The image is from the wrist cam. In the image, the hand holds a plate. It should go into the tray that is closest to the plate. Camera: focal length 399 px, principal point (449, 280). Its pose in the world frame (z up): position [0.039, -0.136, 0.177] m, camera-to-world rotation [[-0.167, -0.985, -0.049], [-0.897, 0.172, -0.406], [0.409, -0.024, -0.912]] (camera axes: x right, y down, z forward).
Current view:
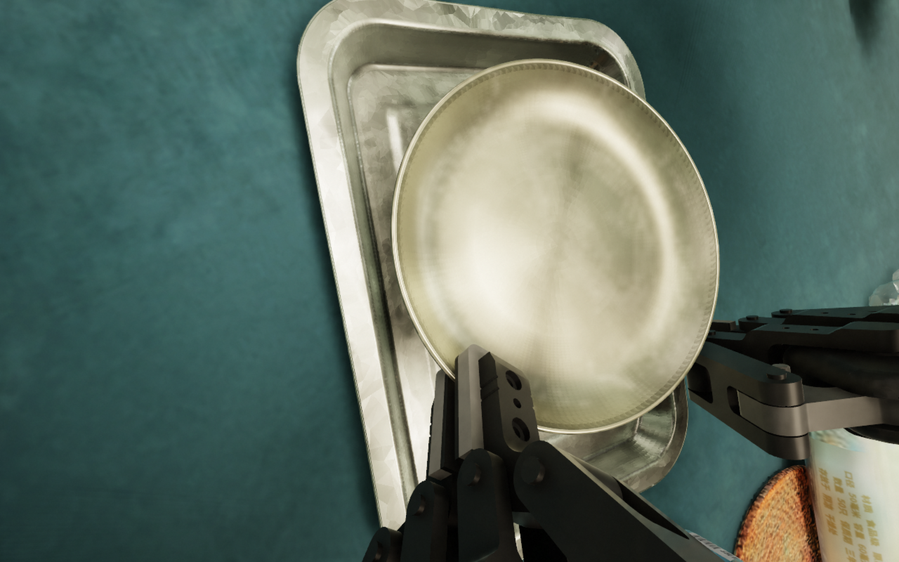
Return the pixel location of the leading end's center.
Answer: (556, 246)
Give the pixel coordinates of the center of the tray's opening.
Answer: (534, 277)
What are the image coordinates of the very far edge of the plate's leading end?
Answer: (657, 236)
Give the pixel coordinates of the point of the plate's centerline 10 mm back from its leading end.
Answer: (571, 241)
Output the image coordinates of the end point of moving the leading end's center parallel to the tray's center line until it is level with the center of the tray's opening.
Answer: (513, 253)
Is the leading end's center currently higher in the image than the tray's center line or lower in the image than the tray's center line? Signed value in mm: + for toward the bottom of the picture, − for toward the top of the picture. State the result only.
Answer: -12
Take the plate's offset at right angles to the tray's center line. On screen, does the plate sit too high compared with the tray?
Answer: Yes
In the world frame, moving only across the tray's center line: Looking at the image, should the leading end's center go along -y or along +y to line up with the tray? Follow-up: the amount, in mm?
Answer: 9 mm -y
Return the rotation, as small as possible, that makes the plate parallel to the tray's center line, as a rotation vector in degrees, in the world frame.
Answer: [6, -6, 0]
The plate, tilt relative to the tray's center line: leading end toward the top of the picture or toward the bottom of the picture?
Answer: down
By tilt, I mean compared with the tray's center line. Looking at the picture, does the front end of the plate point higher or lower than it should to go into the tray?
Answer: lower
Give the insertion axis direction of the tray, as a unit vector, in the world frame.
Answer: [0.00, 0.00, -1.00]
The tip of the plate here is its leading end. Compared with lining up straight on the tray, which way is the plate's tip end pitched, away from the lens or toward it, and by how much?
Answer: Away from the lens, 6°
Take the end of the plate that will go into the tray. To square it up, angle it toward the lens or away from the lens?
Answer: Toward the lens
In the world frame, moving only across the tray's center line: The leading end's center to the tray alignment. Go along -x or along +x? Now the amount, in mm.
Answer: 13 mm -x
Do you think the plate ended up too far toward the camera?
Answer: Yes
